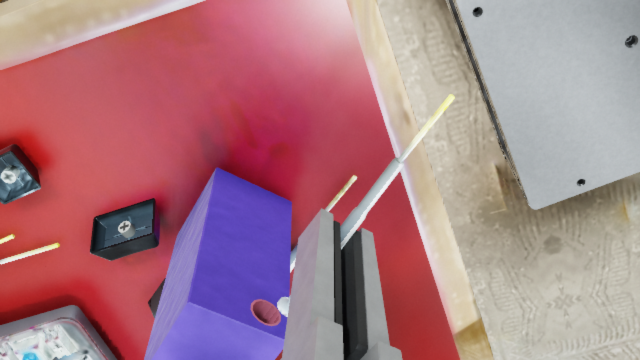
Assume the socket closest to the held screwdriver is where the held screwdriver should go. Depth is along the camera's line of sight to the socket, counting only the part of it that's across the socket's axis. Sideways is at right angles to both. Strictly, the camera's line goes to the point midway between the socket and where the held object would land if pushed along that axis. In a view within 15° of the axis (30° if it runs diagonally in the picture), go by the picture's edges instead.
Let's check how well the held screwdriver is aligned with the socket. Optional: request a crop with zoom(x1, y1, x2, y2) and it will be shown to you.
zoom(240, 260, 340, 360)
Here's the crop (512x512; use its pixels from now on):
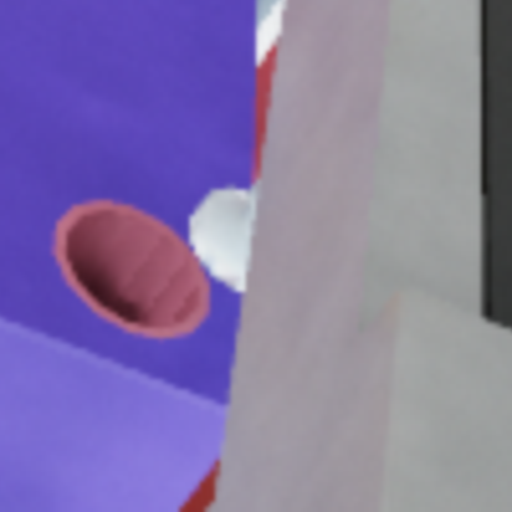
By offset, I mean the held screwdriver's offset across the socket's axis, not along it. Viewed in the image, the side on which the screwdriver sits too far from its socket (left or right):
Right
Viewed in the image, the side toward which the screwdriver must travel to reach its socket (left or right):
Left
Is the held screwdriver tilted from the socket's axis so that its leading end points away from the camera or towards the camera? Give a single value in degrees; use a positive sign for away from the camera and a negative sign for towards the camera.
-1
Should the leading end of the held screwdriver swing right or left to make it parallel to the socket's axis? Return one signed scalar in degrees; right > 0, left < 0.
1
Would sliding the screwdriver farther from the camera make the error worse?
Yes
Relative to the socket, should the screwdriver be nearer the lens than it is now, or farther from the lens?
Nearer
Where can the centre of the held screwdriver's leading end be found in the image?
(236, 254)
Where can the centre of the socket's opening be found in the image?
(132, 268)
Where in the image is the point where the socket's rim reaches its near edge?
(102, 307)
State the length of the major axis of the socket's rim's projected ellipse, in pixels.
151
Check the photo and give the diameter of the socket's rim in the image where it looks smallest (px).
94
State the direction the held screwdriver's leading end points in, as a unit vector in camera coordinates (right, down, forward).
[-0.52, 0.73, 0.44]
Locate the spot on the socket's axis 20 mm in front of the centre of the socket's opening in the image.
(291, 46)
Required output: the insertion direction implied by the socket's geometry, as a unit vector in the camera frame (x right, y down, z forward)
[-0.50, 0.74, 0.45]
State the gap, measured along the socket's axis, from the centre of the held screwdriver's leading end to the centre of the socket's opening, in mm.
3.1
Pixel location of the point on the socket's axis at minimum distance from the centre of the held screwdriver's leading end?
(156, 235)
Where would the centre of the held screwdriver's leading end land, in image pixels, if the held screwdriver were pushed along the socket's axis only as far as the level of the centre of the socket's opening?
(212, 286)
